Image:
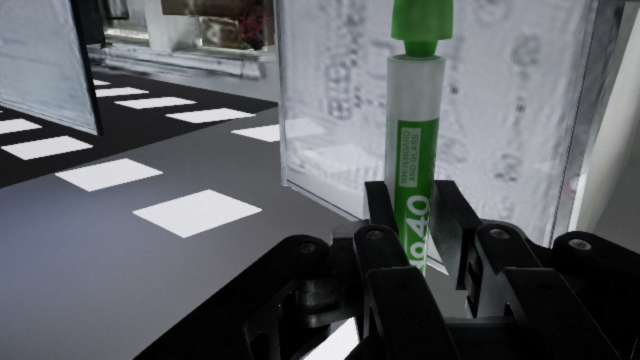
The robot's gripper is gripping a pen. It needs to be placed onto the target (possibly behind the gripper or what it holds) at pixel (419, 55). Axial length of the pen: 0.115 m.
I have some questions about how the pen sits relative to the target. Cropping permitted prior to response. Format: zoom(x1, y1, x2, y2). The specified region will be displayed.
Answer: zoom(350, 30, 460, 140)
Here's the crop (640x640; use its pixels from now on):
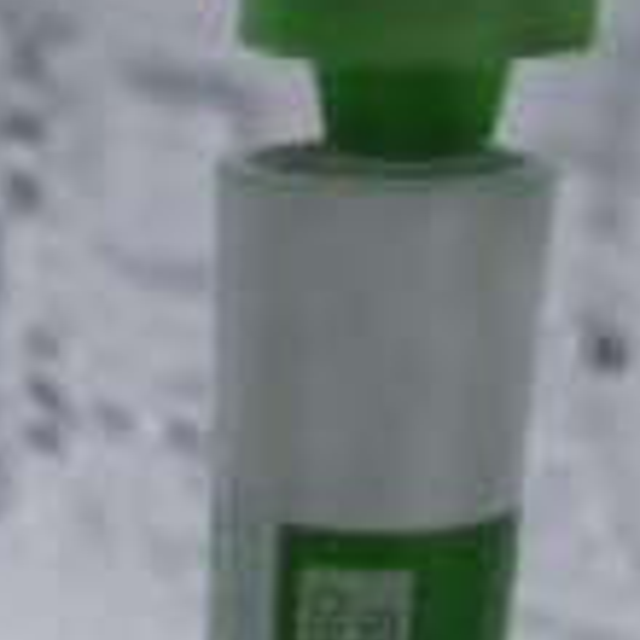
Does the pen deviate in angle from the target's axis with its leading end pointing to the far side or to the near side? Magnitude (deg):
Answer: 0 degrees
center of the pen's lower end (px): (385, 158)
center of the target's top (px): (406, 150)
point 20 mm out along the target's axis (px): (383, 511)
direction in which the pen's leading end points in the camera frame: [-0.02, -0.92, -0.39]
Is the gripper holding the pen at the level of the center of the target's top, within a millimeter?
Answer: yes
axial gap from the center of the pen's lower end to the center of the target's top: 0.4 mm
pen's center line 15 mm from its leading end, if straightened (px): (369, 431)
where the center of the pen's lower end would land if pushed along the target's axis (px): (386, 150)
